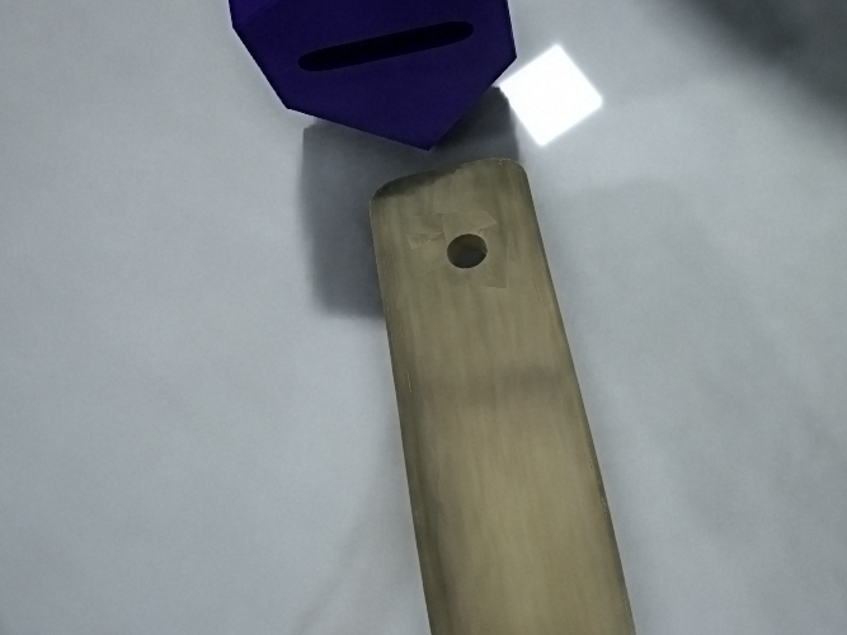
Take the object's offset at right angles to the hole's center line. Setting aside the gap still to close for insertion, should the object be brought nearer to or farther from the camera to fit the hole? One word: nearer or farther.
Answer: nearer
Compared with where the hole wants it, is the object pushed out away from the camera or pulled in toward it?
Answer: Pushed out
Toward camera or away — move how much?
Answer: 13.9 mm toward the camera.
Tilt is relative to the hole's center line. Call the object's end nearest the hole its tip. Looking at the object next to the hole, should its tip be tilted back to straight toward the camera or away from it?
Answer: Its tip should be tilted back toward the camera.
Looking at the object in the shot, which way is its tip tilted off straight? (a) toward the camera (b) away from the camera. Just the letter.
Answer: b
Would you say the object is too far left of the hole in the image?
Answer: No
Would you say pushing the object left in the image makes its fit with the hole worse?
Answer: No
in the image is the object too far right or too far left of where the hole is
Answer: too far right
